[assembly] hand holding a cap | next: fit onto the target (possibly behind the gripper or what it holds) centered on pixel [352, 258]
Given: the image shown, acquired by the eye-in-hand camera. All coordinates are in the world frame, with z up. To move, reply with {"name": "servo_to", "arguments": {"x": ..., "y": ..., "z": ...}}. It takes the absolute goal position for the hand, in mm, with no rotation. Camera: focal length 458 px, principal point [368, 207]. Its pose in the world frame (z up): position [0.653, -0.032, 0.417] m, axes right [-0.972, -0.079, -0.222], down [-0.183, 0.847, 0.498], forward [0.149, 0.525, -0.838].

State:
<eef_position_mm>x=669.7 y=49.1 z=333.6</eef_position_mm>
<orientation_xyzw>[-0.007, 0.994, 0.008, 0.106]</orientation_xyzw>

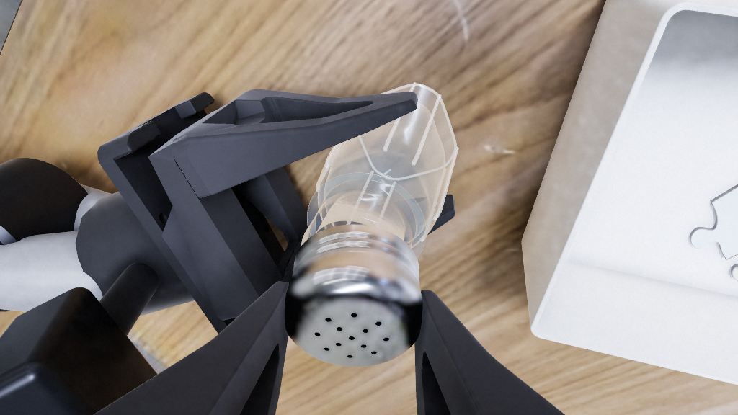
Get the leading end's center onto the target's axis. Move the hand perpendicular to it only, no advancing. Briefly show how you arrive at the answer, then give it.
Now at x=669.7 y=49.1 z=333.6
Move by x=2.5 y=0.3 z=0.0
x: 669.7 + 2.5 = 672.2
y: 49.1 + 0.3 = 49.4
z: 333.6 + 0.0 = 333.6
Answer: {"name": "servo_to", "arguments": {"x": 672.2, "y": 49.4, "z": 333.6}}
